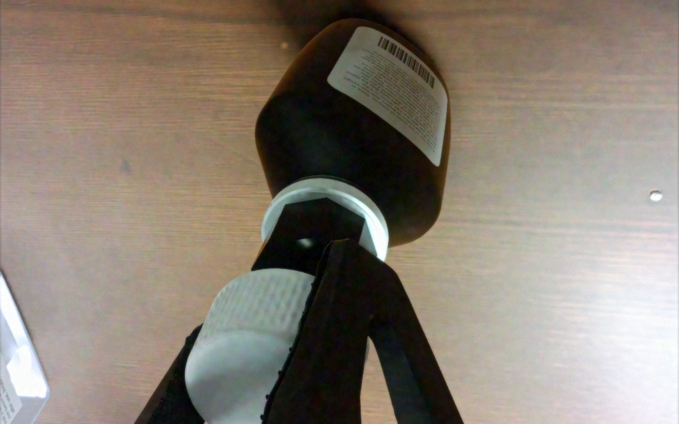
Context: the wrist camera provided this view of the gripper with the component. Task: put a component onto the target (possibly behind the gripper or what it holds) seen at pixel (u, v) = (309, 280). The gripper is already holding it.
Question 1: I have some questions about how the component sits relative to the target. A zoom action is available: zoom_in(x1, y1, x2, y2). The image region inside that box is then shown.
zoom_in(140, 74, 490, 424)
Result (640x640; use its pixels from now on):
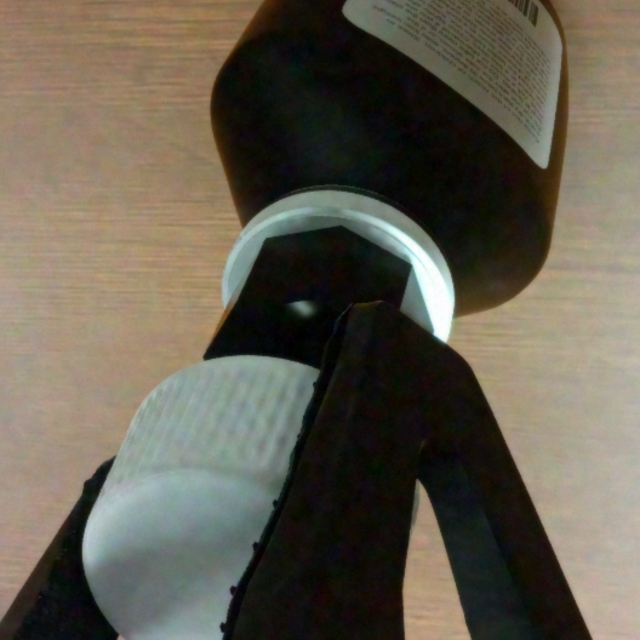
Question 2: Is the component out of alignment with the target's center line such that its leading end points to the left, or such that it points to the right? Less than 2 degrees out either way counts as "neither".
neither
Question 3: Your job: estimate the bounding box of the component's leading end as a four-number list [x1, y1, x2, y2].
[128, 355, 420, 586]
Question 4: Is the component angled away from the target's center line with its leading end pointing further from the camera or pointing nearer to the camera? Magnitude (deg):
1 degree further
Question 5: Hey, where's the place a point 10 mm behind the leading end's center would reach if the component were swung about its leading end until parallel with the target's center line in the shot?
(247, 545)
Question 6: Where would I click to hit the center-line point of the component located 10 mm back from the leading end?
(248, 544)
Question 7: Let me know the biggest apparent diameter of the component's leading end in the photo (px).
299
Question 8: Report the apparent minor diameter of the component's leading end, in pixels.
222
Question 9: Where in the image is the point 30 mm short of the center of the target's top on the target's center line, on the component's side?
(243, 563)
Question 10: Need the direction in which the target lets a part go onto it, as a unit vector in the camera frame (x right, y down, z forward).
[0.18, -0.53, 0.83]
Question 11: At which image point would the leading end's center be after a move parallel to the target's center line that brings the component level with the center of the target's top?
(314, 358)
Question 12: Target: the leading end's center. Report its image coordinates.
(272, 476)
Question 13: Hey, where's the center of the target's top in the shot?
(309, 377)
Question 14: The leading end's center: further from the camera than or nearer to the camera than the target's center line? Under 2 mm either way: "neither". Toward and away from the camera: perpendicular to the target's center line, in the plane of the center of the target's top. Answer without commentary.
Nearer
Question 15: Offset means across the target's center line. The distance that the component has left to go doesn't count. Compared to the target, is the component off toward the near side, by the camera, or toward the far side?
Toward the near side, 2.8 mm.
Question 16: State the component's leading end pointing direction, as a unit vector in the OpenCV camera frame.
[0.17, -0.52, 0.84]
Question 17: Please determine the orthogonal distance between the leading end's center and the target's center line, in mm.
2.8
